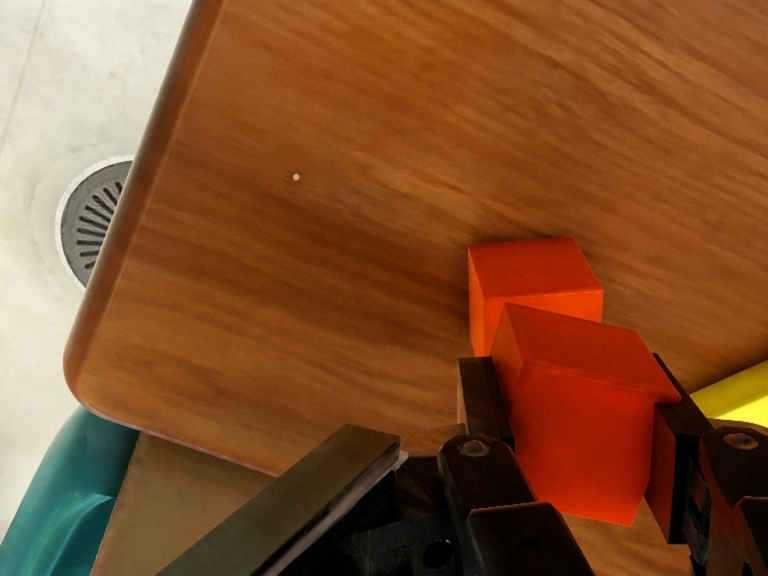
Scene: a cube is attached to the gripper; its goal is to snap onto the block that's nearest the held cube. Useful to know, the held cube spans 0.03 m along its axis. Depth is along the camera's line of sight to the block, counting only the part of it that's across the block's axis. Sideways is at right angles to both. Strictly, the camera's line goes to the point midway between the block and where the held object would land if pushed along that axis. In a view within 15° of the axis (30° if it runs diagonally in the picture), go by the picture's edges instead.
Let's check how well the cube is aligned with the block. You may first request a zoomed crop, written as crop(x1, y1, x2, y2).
crop(300, 186, 690, 576)
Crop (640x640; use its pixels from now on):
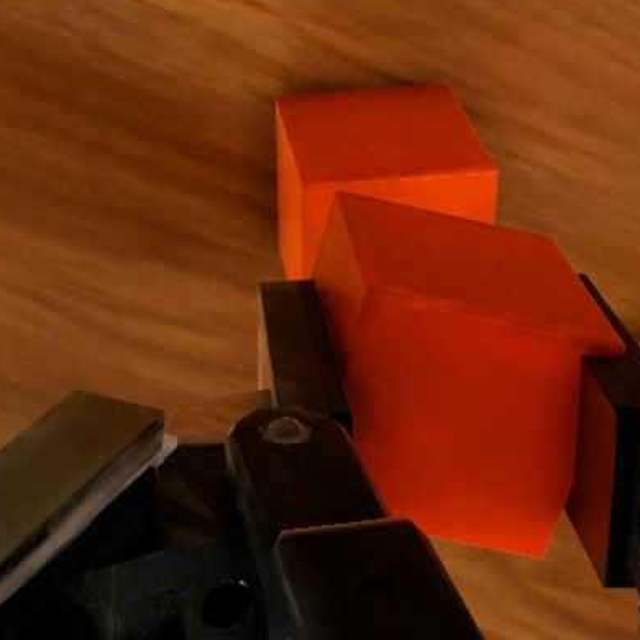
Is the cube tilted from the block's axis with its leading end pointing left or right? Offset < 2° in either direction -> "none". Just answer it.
none
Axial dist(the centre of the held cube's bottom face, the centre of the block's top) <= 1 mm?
no
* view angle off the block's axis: 36°
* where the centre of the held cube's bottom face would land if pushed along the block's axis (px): (378, 220)
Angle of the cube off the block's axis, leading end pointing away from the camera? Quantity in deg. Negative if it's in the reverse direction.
10
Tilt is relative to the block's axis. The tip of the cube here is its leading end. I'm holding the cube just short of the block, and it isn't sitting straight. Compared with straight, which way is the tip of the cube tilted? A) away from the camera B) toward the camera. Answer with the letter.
A
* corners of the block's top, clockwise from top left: (302, 183), (500, 168), (487, 334), (303, 349)
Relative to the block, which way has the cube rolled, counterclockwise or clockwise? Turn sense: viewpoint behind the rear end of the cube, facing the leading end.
clockwise
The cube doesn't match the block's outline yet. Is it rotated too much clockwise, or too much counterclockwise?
It's rotated too much clockwise.
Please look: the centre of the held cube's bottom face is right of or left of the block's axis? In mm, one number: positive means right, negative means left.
-0.5
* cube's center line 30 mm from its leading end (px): (459, 429)
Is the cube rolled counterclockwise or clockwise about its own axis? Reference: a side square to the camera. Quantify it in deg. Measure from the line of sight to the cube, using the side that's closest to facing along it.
clockwise, 35°
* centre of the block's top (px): (398, 262)
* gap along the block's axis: 22.8 mm
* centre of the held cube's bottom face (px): (413, 309)
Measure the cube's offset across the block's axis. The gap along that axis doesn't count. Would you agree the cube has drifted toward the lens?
Yes
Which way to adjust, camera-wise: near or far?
Far.
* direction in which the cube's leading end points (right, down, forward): [0.03, -0.34, 0.94]
